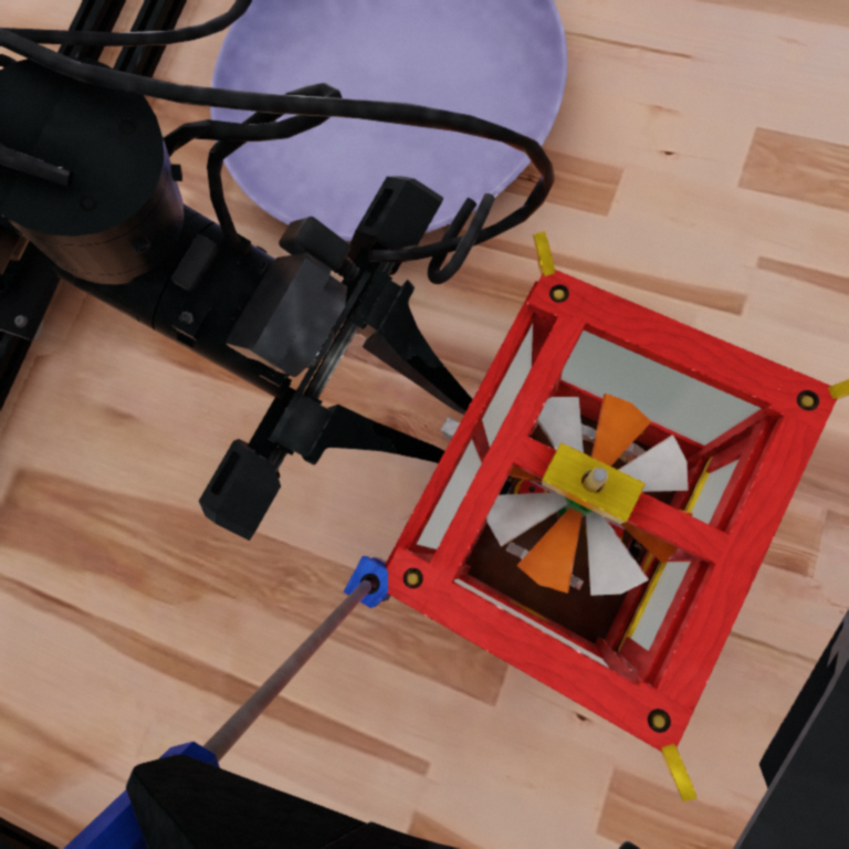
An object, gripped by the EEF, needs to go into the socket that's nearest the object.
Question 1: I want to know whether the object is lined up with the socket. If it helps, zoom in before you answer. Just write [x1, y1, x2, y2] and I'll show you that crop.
[290, 520, 410, 640]
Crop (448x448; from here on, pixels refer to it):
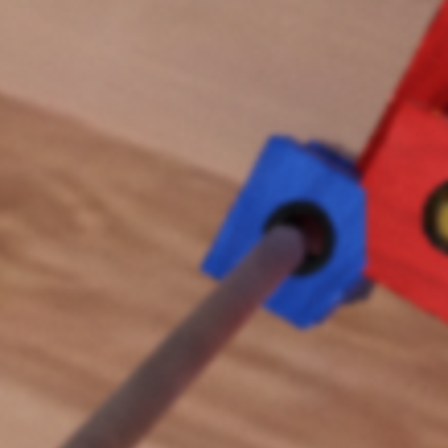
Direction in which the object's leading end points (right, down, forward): [0.17, -0.03, 0.99]
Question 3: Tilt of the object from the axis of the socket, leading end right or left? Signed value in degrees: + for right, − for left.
1
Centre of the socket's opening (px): (299, 238)
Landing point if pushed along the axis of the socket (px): (300, 236)
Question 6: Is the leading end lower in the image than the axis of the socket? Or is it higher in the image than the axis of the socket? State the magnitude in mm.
0 mm
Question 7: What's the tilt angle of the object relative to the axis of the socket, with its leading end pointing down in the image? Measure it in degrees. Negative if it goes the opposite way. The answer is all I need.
-14
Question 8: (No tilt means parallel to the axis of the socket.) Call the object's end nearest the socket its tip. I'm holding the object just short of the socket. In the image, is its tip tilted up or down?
Up
